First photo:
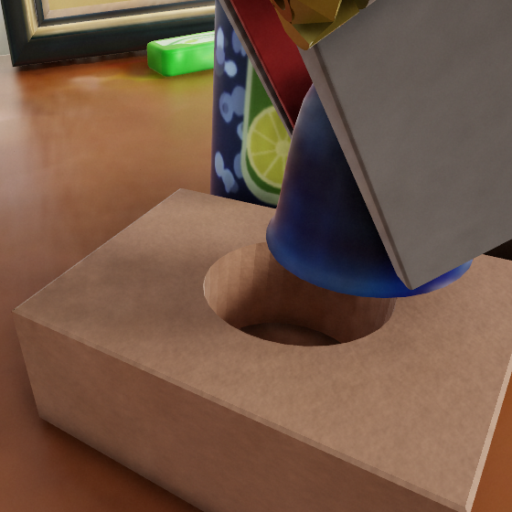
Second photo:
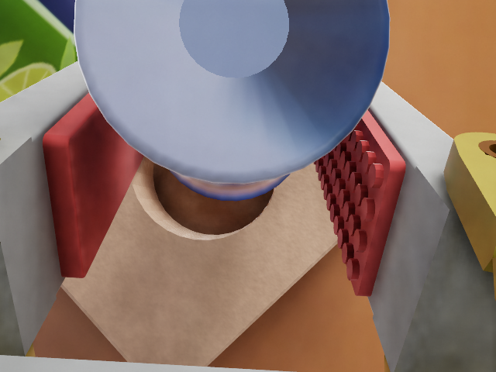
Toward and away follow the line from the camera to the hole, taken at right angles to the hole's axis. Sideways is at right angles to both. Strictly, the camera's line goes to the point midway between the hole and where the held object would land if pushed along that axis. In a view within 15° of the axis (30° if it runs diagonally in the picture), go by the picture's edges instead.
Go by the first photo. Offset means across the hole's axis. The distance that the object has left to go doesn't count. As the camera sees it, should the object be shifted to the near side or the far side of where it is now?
the far side
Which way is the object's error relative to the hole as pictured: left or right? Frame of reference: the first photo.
Right
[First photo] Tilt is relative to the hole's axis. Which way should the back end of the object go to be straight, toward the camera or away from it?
Away from the camera, by 4.5°.
